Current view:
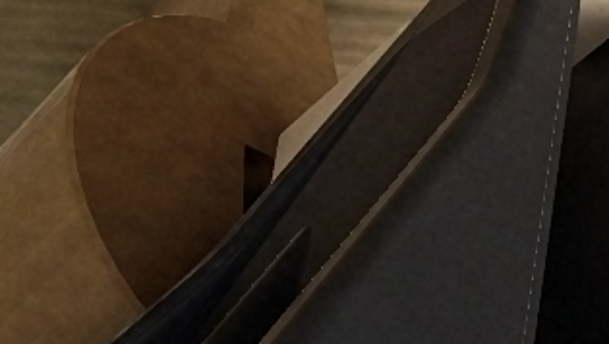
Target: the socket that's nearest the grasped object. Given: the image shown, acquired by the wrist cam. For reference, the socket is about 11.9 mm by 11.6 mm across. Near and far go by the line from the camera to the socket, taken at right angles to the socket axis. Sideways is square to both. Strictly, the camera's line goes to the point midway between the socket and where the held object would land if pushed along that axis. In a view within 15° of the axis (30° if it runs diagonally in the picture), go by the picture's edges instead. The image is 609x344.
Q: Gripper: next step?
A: Turn the grasped object 8° counterclockwise, as seen from its back end. Shift the grasped object 1.5 mm towards the camera. Then push it straight in.

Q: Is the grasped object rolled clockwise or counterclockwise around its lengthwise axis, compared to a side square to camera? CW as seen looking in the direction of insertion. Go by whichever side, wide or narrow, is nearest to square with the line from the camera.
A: Counterclockwise

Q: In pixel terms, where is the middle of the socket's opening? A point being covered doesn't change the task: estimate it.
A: (289, 207)

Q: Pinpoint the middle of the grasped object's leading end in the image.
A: (311, 192)

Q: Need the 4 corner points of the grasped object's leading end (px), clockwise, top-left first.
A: (278, 133), (351, 183), (345, 253), (266, 202)

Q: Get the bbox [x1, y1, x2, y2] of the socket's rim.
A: [242, 143, 334, 273]

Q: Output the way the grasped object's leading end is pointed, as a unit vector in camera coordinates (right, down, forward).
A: [-0.68, 0.58, 0.43]

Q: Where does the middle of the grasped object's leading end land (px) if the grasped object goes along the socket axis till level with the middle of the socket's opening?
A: (297, 204)

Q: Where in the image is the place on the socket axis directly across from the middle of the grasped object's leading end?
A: (302, 195)
